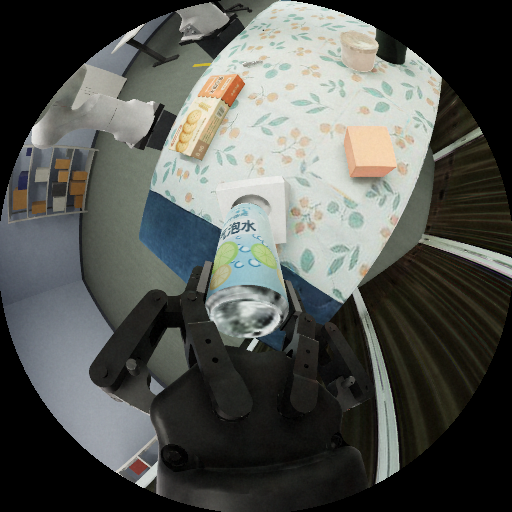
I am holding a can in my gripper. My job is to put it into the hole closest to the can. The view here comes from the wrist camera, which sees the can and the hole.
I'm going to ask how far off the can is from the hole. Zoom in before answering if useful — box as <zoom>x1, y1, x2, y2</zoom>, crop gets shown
<zoom>110, 110, 390, 390</zoom>
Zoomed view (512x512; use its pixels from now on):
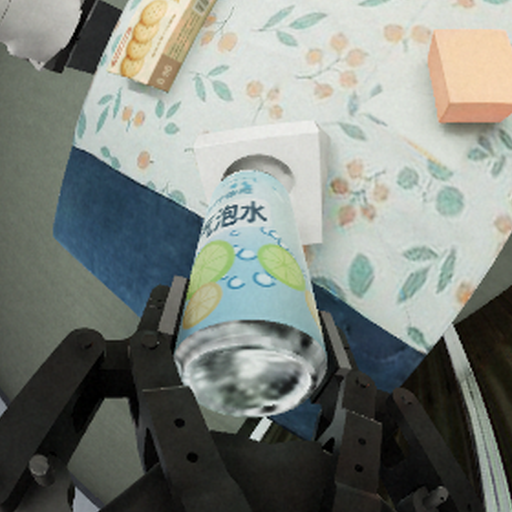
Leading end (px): (250, 202)
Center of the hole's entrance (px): (258, 188)
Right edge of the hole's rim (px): (296, 190)
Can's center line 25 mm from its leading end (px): (250, 219)
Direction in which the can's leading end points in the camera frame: [-0.04, -0.59, 0.81]
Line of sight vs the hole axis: 30 deg
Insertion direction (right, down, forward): [-0.02, -0.69, 0.72]
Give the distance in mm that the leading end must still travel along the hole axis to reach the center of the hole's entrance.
Hard to tell from this far: about 21 to 48 mm. A closer look would settle it.
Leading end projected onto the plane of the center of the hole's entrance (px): (251, 180)
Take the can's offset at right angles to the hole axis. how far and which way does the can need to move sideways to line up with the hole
5.6 mm right
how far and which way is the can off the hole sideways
5.6 mm left
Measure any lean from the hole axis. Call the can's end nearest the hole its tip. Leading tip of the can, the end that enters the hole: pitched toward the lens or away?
Away
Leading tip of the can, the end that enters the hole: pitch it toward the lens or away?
Toward the lens
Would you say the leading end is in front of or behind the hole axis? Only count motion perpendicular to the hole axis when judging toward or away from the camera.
In front
